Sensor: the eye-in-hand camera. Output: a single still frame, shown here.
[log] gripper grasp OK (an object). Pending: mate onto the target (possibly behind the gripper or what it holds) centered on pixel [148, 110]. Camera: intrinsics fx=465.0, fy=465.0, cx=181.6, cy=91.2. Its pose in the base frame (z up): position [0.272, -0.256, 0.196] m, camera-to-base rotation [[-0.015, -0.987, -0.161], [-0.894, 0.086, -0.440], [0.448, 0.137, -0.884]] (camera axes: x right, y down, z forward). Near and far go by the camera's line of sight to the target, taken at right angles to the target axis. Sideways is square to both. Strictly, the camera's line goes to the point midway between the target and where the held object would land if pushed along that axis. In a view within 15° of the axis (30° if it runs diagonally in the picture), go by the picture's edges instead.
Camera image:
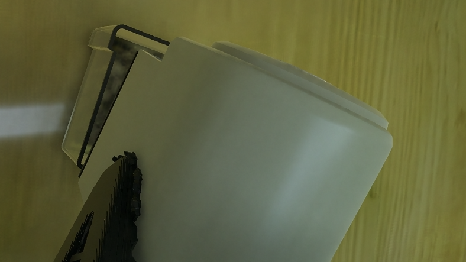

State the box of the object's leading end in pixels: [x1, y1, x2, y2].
[76, 47, 254, 218]
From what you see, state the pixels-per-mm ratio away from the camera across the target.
2.3
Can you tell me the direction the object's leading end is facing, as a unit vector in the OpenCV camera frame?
[-0.31, -0.23, 0.92]
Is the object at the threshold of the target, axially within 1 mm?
No
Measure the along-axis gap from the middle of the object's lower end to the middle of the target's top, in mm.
22.6 mm
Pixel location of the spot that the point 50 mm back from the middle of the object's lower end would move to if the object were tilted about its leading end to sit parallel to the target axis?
[252, 182]
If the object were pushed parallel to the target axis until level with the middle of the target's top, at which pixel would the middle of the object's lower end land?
[145, 125]
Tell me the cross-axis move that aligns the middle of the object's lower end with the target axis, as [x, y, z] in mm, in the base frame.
[6.0, -1.7, 0.0]
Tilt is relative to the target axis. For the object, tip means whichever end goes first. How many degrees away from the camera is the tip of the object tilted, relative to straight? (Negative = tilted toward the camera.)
4.8°
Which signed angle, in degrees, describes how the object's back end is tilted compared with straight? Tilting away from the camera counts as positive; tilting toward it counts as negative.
-4.8°
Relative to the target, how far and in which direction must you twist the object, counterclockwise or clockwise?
Twist it 4.6° counterclockwise.
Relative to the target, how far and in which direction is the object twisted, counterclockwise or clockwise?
It's twisted 4.6° clockwise.
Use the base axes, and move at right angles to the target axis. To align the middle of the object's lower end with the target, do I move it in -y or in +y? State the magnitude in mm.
-y, 1.7 mm
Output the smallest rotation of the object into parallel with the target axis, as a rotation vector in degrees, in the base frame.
[8, 5, 0]
